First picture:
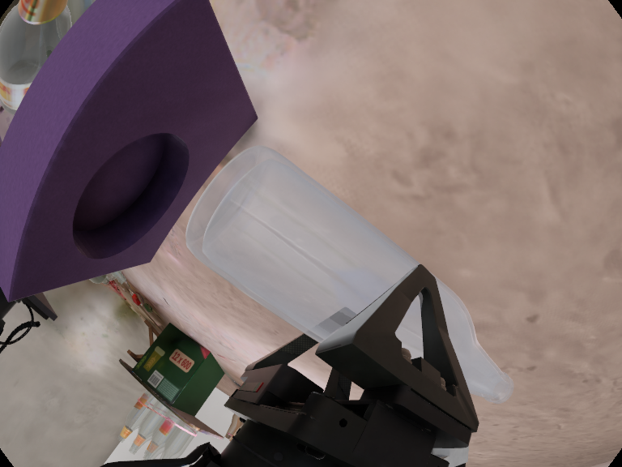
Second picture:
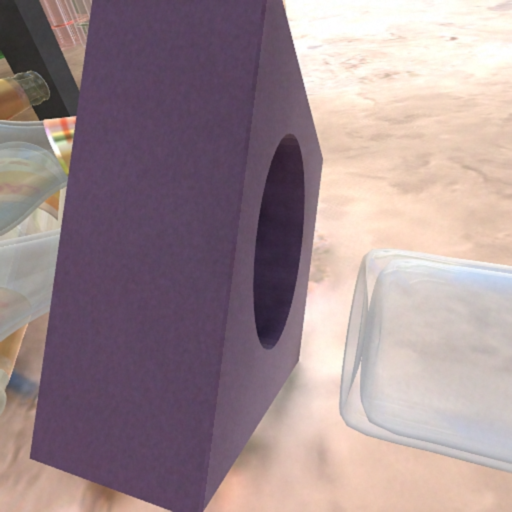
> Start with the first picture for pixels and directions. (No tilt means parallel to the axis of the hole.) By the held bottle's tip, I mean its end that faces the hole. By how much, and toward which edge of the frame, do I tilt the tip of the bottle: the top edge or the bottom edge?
3° toward the top edge
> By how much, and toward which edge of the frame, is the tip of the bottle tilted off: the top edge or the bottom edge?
3° toward the bottom edge
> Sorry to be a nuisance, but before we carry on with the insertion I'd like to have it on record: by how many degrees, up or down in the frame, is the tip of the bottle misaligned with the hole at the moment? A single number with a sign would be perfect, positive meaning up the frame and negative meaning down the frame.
-3°
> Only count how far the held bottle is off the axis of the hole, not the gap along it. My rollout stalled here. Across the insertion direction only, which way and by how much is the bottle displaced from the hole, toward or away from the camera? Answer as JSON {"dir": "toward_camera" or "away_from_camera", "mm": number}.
{"dir": "away_from_camera", "mm": 23.9}
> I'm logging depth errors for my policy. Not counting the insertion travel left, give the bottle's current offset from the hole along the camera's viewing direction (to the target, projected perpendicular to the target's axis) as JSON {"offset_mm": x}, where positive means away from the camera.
{"offset_mm": 23.9}
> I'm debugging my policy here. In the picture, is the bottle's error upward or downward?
Upward
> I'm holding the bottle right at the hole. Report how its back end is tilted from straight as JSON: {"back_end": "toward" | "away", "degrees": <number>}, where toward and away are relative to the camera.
{"back_end": "away", "degrees": 2}
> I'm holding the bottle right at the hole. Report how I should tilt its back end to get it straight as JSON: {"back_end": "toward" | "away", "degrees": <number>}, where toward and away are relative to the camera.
{"back_end": "toward", "degrees": 2}
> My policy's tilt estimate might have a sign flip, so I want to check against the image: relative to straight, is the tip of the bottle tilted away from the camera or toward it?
The tip is tilted toward the camera.
